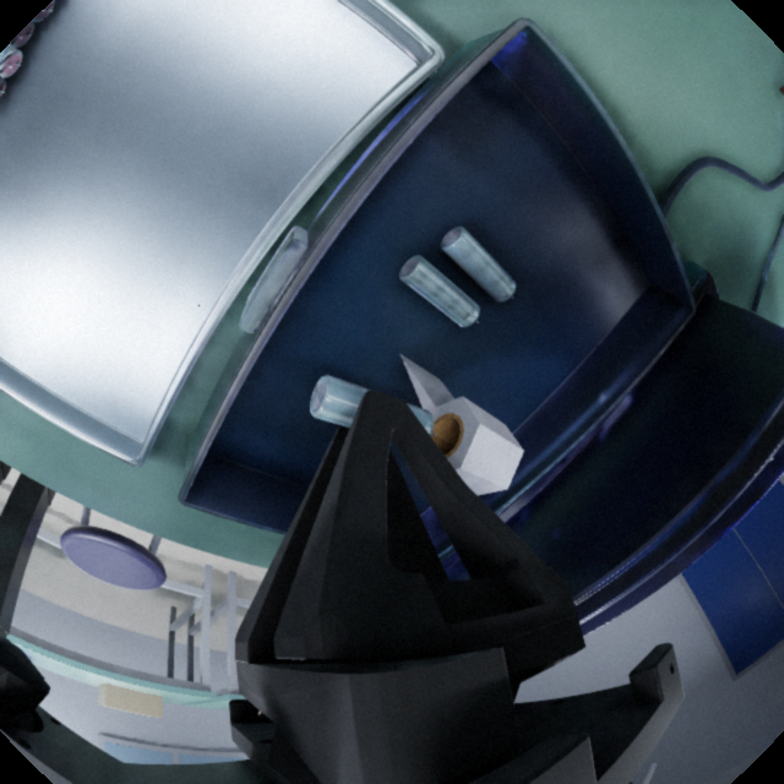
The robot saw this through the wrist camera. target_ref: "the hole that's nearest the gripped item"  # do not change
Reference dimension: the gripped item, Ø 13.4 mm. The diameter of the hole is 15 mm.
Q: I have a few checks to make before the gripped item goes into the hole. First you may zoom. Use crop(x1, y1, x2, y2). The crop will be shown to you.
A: crop(300, 340, 490, 530)
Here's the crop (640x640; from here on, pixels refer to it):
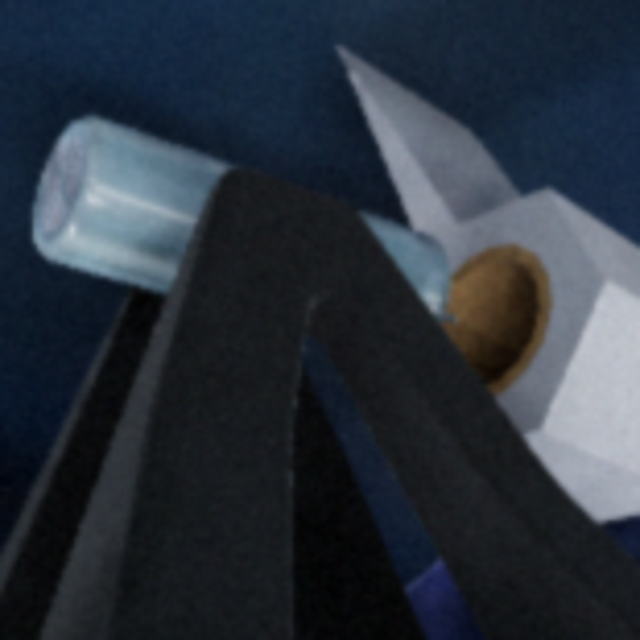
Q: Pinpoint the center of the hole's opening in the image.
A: (484, 323)
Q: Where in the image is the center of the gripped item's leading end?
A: (444, 307)
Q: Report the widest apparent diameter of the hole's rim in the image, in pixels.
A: 139 px
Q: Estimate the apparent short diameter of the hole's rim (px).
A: 93 px
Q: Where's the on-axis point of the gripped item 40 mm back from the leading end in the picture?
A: (106, 199)
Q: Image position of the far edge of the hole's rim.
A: (444, 302)
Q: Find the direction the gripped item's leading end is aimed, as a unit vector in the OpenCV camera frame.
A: [0.82, 0.30, 0.48]
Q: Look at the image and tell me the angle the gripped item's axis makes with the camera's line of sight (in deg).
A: 53°
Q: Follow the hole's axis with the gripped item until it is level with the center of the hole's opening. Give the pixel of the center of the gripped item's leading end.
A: (472, 321)
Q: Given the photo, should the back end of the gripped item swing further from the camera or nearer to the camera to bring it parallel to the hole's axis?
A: nearer
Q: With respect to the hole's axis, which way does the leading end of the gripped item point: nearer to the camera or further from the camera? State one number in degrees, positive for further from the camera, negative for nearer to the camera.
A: -3
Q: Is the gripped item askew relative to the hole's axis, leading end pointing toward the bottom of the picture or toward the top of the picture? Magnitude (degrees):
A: up, 8°
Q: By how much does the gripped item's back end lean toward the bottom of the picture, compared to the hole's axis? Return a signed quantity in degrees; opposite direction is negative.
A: +8
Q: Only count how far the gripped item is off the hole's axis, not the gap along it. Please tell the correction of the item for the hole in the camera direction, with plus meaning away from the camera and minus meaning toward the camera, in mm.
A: -1.9 mm
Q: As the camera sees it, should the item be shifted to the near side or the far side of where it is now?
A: the near side
